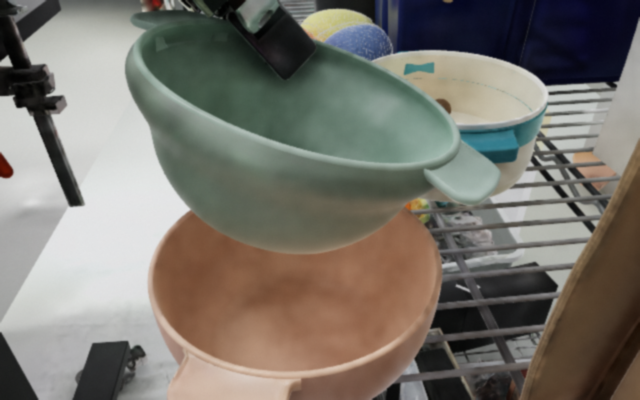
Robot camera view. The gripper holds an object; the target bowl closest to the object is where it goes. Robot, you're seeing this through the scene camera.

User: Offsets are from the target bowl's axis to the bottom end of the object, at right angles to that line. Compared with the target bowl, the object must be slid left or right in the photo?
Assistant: Right

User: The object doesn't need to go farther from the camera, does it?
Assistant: No, it doesn't.

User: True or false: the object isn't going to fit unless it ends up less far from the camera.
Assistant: True

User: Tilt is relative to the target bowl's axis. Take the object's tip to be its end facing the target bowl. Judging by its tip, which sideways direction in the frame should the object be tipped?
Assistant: Right

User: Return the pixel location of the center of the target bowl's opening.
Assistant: (296, 254)

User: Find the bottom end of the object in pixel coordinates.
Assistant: (273, 194)

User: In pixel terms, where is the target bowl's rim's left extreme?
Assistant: (154, 263)

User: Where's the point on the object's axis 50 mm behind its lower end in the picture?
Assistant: (305, 82)

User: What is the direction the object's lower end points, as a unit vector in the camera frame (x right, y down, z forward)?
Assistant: [-0.29, 0.82, 0.50]

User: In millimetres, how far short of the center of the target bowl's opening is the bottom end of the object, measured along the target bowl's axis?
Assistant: 20.1 mm

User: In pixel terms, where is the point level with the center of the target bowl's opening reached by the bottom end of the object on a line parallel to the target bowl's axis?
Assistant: (275, 232)

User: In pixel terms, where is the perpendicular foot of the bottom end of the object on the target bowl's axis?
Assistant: (294, 215)
